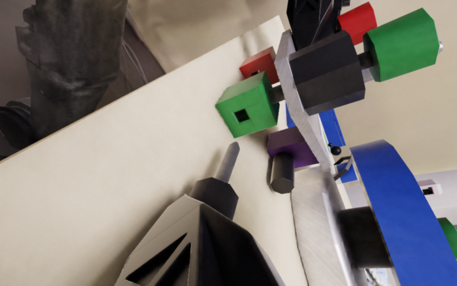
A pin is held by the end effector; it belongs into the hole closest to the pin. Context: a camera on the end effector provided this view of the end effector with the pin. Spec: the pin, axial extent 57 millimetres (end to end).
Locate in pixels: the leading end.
(236, 143)
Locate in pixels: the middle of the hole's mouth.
(241, 116)
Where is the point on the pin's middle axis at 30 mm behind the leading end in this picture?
(215, 195)
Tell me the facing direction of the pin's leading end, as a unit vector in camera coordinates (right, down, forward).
[0.25, -0.55, 0.80]
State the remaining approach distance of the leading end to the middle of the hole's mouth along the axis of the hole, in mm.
22 mm
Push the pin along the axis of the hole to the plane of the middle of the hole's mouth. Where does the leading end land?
(245, 118)
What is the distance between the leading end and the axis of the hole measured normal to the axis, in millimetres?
2 mm
